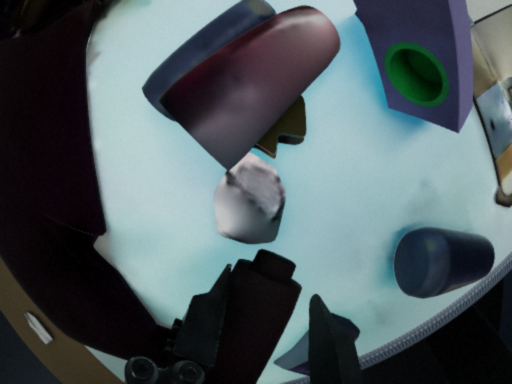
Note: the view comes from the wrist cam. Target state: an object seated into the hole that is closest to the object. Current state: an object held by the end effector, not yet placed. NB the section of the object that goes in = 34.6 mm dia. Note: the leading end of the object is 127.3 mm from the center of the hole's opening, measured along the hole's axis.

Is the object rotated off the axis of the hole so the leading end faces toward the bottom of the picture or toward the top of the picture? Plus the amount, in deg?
up, 23°
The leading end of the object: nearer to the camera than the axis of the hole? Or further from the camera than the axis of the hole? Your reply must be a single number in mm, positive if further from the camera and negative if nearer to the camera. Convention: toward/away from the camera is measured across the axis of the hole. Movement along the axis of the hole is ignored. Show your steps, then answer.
Leading end at x=278, y=256, hole at x=415, y=76
Gap along the axis ≈ 127.3 mm
Pushed straight in, it lands at x=425, y=91
Its miss has a component of 4.9 px further from the camera
Scale that way ≈ 1.13 px/mm
Offset = 4.9 / 1.13 = 4.3 mm
Answer: +4.3
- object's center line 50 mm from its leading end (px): x=235, y=344
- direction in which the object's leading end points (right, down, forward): [0.40, -0.91, 0.10]
